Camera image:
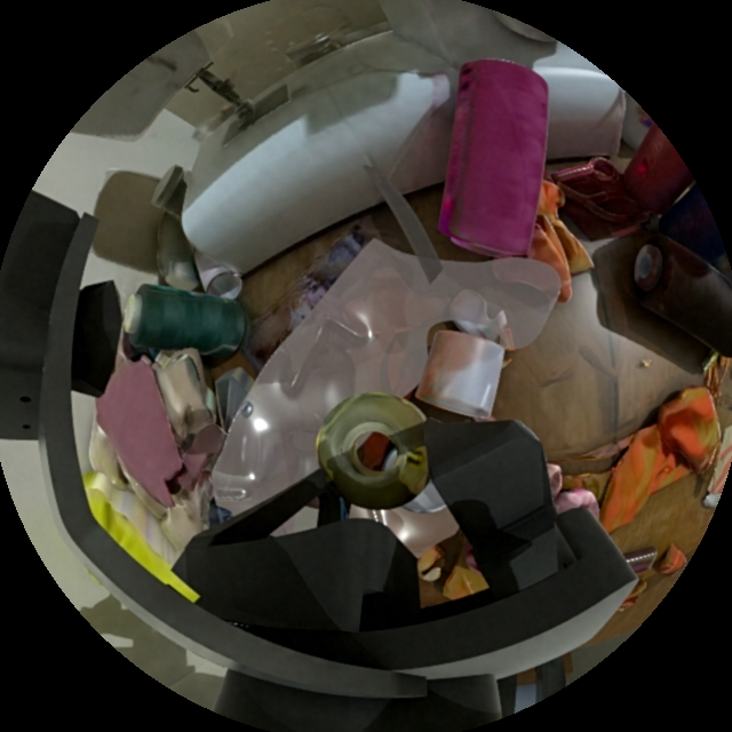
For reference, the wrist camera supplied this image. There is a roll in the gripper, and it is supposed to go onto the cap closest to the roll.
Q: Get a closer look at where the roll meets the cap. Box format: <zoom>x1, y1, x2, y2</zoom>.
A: <zoom>270, 350, 490, 570</zoom>
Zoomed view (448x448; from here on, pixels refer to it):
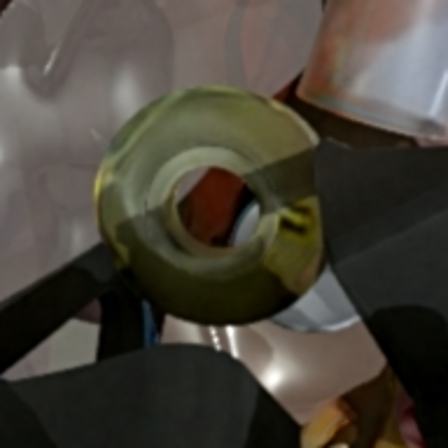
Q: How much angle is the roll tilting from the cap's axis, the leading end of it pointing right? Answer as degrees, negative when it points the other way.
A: -7
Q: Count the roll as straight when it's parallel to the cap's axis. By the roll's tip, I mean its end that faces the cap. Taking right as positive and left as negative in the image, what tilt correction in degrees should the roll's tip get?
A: 7°
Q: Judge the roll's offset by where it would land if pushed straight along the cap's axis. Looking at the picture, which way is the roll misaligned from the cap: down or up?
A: Up
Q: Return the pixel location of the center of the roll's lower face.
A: (219, 204)
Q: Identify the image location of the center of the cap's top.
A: (308, 262)
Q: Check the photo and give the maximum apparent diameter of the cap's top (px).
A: 165 px
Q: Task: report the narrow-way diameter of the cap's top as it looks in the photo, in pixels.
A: 148 px
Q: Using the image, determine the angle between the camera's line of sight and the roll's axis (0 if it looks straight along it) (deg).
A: 18°
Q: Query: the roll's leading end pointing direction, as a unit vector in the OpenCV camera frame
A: [0.27, 0.10, 0.96]
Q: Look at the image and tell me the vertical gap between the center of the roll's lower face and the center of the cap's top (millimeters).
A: 10.9 mm
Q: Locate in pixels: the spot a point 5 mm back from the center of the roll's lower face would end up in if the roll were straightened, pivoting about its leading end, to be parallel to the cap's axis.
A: (212, 210)
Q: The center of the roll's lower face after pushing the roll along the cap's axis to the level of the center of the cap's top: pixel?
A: (233, 193)
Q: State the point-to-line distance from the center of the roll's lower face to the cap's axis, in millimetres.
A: 26.8 mm
